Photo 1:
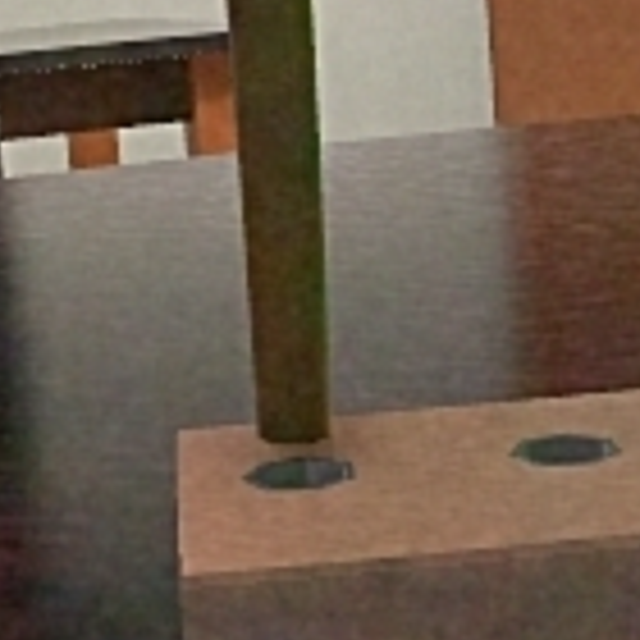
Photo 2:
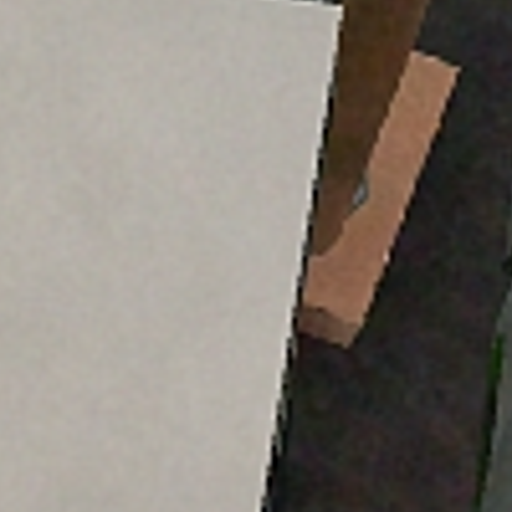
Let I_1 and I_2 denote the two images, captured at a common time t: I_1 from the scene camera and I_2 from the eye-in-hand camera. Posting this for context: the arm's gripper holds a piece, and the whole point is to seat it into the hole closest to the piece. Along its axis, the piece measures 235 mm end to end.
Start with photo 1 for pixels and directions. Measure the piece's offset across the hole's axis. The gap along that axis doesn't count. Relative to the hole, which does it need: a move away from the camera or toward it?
toward
